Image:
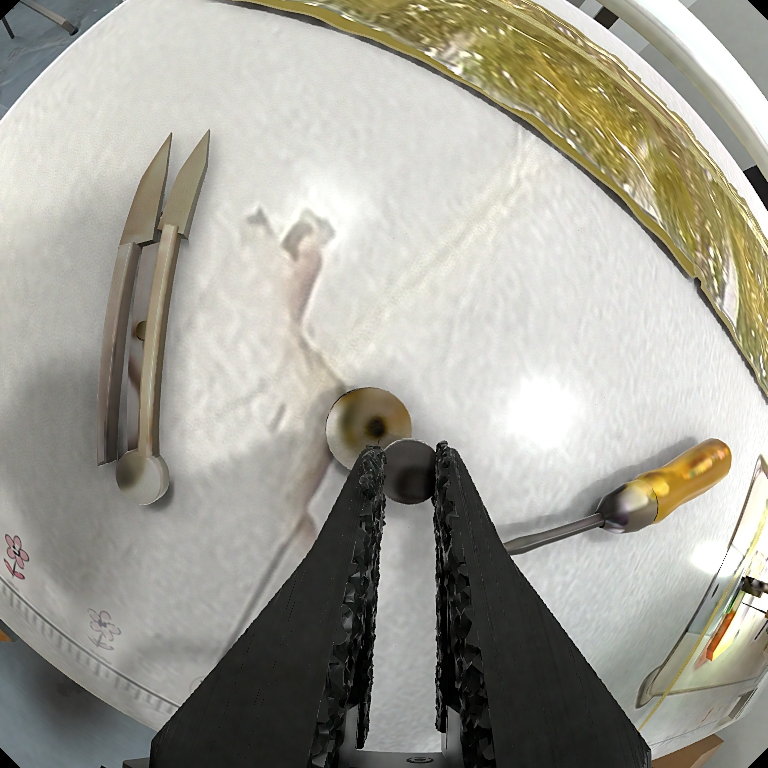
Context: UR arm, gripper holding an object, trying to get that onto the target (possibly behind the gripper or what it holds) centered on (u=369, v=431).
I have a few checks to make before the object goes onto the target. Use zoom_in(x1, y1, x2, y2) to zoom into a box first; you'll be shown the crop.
zoom_in(250, 310, 530, 590)
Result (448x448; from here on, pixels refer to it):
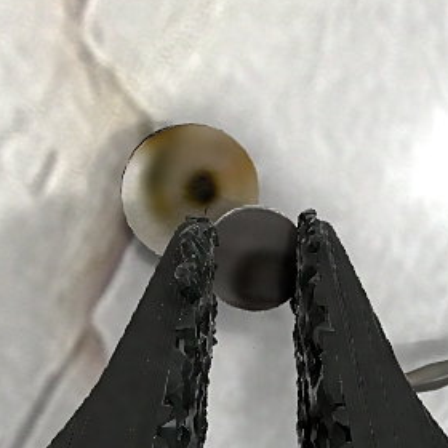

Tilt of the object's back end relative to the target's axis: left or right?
left

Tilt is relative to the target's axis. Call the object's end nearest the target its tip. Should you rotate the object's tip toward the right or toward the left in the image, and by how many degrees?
Toward the left, 14°

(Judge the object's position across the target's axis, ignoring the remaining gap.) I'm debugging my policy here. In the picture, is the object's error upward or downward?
Downward

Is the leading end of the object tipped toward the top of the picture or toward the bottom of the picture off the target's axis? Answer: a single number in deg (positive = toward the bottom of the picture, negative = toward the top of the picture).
1
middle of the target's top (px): [191, 193]
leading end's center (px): [254, 255]
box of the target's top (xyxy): [122, 123, 259, 261]
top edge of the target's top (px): [191, 122]
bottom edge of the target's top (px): [192, 262]
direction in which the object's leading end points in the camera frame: [0.07, 0.04, 1.00]
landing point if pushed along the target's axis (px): [247, 249]
